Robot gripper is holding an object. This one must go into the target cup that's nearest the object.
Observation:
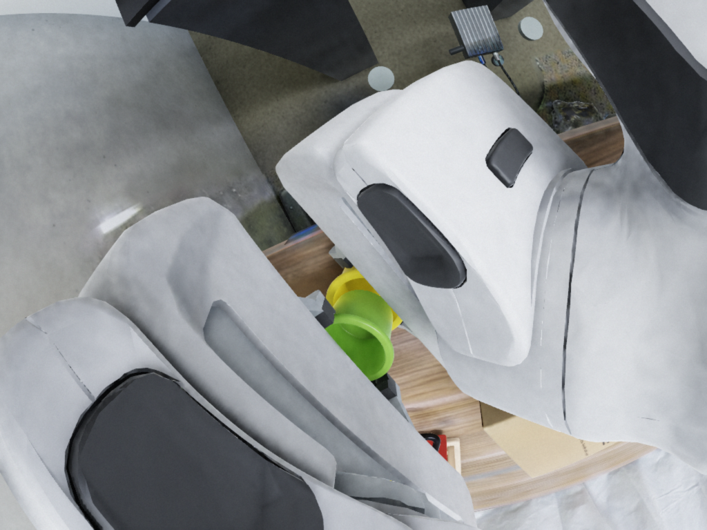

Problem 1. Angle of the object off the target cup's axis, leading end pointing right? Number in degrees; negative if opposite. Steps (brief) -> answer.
Leading end at (363, 315)
30 mm back along its center line: (351, 344)
If it were straight, that would be at (357, 347)
The difference has a component of 5.9 px left
At about 1.73 px/mm, that's 5.9 / 1.73 = 3.4 mm
Its back end leans asin(3.4 / 30) = 7° that way, so its leading end points right
Answer: 7
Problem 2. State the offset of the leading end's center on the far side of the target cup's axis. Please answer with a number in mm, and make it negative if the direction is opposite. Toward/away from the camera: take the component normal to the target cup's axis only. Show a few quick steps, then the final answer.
Leading end at (363, 315), target cup at (365, 306)
Gap along the axis ≈ 4.4 mm
Pushed straight in, it lands at (364, 311)
Its miss has a component of 4.7 px farther from the camera
Scale that way ≈ 1.18 px/mm
Offset = 4.7 / 1.18 = 4.0 mm
Answer: 4.0
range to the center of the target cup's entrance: 20.2 cm
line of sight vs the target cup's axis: 38°
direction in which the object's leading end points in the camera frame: [0.25, -0.44, 0.87]
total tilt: 7°
